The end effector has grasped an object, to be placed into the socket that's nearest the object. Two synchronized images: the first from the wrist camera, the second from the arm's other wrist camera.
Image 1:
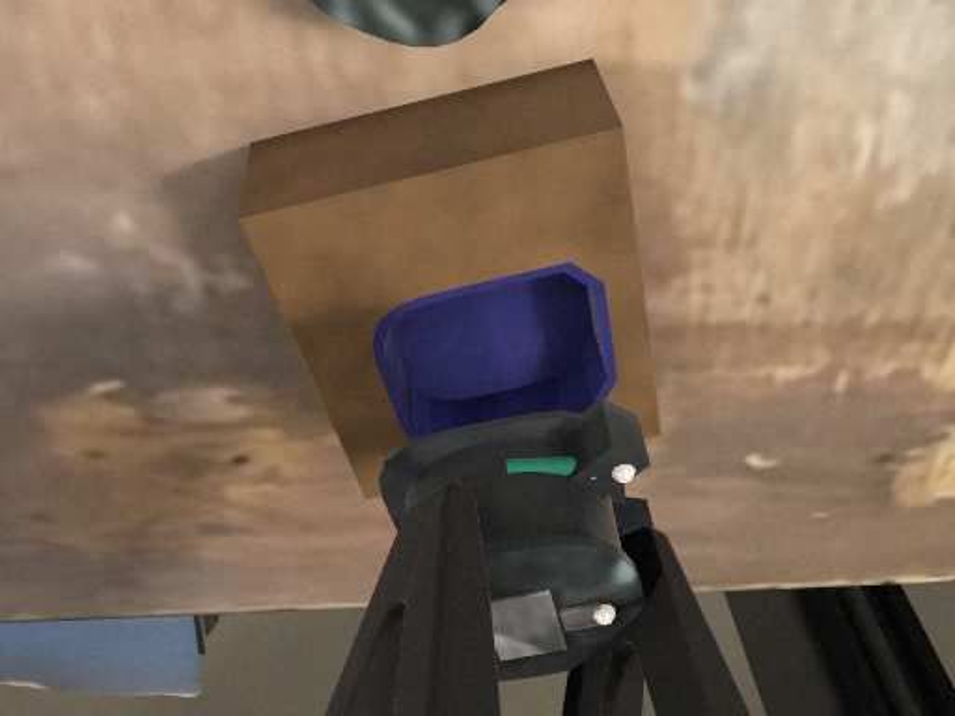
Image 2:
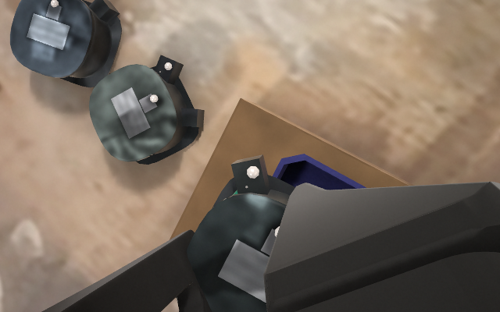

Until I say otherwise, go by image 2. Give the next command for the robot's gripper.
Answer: Swing the object's back end 4° left and 4° up in the image, pivoting on its leading end. Shift the object 7.1 mm right and 4.0 mm down in the image. Then push it straight in.
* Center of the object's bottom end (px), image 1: (518, 493)
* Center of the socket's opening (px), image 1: (499, 369)
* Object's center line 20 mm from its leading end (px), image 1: (535, 615)
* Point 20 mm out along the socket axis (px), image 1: (513, 448)
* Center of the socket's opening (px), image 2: (312, 229)
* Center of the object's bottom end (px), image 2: (273, 240)
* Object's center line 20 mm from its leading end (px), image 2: (264, 267)
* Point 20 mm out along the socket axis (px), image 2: (306, 243)
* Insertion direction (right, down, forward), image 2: [0.21, -0.04, 0.98]
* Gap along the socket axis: 36.6 mm
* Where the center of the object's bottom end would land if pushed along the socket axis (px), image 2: (291, 216)
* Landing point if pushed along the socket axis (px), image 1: (492, 336)
